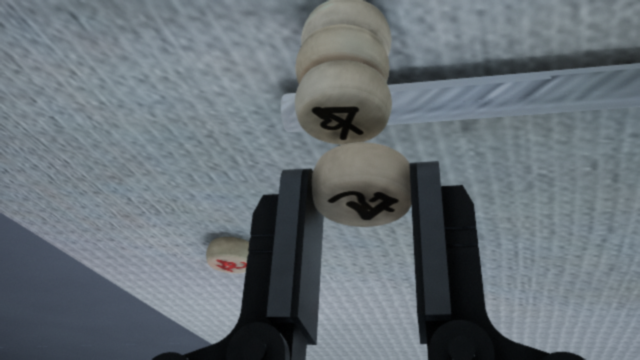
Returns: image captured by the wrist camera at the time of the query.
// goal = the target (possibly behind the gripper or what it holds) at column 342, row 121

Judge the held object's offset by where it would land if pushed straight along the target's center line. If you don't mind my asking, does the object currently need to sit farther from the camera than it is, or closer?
closer
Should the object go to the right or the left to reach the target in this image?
The left
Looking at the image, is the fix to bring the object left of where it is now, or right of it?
The fix is to bring it left.
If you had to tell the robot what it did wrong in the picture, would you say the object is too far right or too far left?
I'd say it's too far right.
